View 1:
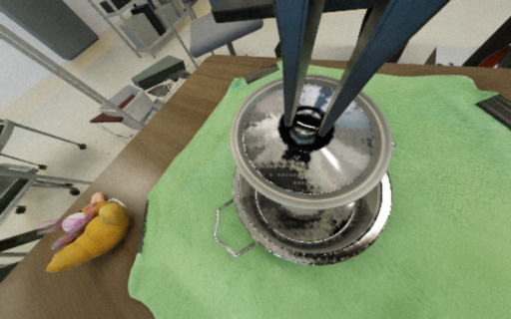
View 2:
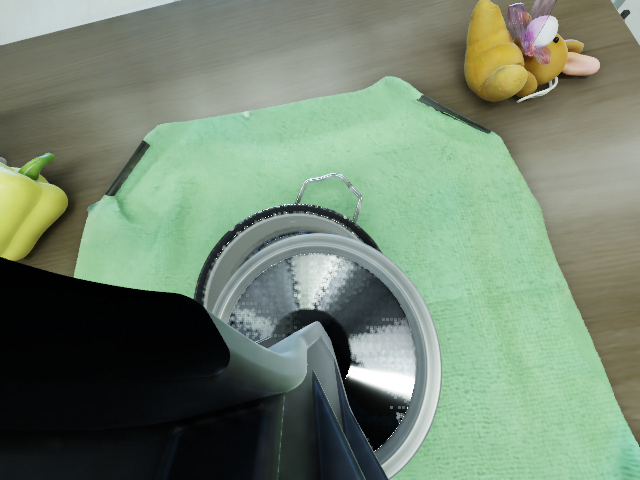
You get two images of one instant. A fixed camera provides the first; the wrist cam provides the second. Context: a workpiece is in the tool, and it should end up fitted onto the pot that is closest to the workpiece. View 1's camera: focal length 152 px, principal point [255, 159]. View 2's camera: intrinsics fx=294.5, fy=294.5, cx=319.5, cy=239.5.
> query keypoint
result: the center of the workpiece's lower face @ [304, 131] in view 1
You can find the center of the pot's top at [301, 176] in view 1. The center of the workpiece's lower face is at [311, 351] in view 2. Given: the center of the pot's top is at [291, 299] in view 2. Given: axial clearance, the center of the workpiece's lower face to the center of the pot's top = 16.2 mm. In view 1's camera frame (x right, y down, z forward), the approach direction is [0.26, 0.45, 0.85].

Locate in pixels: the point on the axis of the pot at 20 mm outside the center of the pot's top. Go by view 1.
[300, 163]
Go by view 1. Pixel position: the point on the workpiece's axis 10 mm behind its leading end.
[306, 122]
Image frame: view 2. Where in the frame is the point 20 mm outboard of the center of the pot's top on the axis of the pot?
[281, 295]
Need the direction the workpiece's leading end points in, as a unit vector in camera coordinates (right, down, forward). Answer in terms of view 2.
[0.27, 0.24, 0.93]
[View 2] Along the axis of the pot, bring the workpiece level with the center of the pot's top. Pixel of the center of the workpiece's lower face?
[315, 348]
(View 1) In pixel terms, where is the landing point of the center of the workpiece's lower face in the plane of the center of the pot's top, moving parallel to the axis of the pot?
[303, 144]
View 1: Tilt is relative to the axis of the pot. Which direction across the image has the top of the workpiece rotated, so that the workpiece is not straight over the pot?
Right
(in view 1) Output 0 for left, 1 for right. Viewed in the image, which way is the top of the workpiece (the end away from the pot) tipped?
1
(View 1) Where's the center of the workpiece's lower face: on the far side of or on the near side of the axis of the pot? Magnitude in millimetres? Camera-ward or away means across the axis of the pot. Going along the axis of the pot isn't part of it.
25.2 mm to the far side
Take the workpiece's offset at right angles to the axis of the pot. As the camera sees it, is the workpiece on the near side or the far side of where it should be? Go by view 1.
the far side
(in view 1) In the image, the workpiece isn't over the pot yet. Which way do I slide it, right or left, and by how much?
Left, 1.6 mm
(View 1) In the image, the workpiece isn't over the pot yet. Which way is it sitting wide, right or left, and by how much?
Right, 1.6 mm
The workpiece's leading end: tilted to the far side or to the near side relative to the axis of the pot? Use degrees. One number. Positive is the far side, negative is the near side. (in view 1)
4
